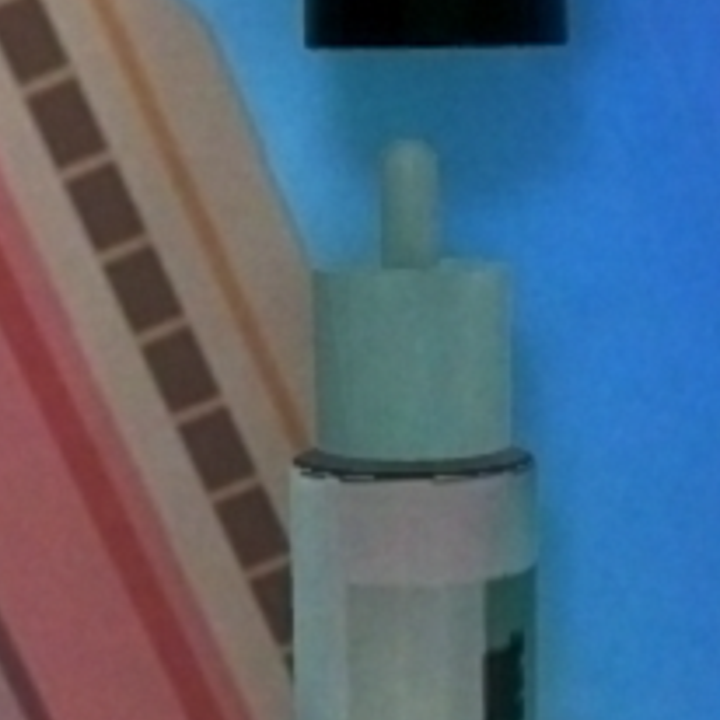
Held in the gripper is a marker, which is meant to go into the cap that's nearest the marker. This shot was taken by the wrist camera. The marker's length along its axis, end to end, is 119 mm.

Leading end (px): (409, 138)
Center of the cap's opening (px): (436, 48)
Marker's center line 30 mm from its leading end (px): (415, 609)
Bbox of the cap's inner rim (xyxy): [324, 46, 549, 50]
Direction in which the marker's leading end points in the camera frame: [-0.01, -0.97, -0.25]
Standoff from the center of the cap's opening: 5.4 mm
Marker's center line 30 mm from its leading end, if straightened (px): (418, 608)
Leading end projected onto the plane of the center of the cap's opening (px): (407, 48)
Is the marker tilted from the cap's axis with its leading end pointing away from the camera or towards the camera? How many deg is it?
Away, 1 degree
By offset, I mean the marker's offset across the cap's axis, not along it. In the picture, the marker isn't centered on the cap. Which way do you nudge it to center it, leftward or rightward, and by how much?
Rightward, 1.8 mm
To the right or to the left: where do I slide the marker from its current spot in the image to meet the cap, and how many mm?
To the right, 1.8 mm
